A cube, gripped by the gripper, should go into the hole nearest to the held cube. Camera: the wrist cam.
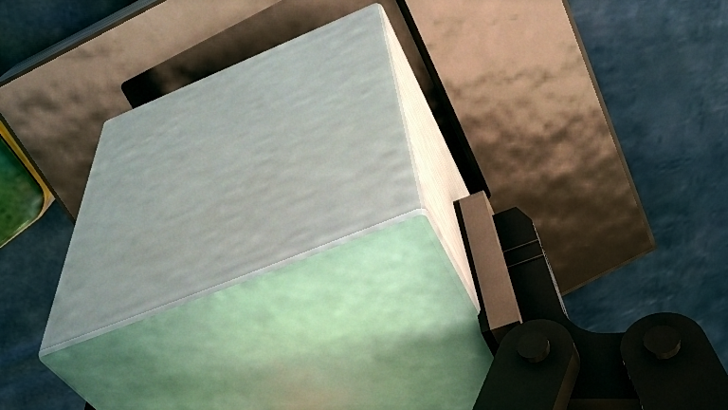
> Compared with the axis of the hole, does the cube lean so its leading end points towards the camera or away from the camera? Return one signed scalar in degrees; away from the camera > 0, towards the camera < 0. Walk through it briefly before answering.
Leading end at [305, 176]
50 mm back along its center line: [308, 326]
If it were straight, that would be at [324, 259]
The difference has a component of 66.5 px away from the camera
At about 4.49 px/mm, that's 66.5 / 4.49 = 14.8 mm
Its tail end leans asin(14.8 / 50) = 17° that way, so its leading end points towards the camera
Answer: -17

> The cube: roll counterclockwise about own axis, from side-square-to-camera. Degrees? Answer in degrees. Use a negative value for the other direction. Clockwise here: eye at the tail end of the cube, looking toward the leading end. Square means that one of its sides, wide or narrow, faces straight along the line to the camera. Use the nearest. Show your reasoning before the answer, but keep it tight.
Across its leading end, its midline runs from [182, 225] to [437, 123]
Square to the camera, that would run from [161, 178] to [445, 173]
So it's rolled about 25° counterclockwise
Answer: 25

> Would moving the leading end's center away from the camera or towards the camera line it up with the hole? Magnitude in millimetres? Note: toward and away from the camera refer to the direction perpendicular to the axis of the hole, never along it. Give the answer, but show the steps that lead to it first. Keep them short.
Leading end at [305, 176], hole at [316, 146]
Gap along the axis ≈ 20.0 mm
Pushed straight in, it lands at [299, 152]
Its miss has a component of 1.6 px away from the camera
Scale that way ≈ 3.51 px/mm
Offset = 1.6 / 3.51 = 0.5 mm
Answer: 0.5 mm towards

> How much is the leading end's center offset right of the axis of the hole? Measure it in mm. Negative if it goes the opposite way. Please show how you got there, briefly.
Leading end at [305, 176], hole at [316, 146]
Gap along the axis ≈ 20.0 mm
Pushed straight in, it lands at [299, 152]
Its miss has a component of 17.8 px left
Scale that way ≈ 3.67 px/mm
Offset = 17.8 / 3.67 = 4.9 mm
Answer: -4.9

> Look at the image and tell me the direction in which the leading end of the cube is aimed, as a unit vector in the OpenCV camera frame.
[-0.07, -0.64, 0.77]

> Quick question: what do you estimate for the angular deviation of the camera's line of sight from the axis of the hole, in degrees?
18
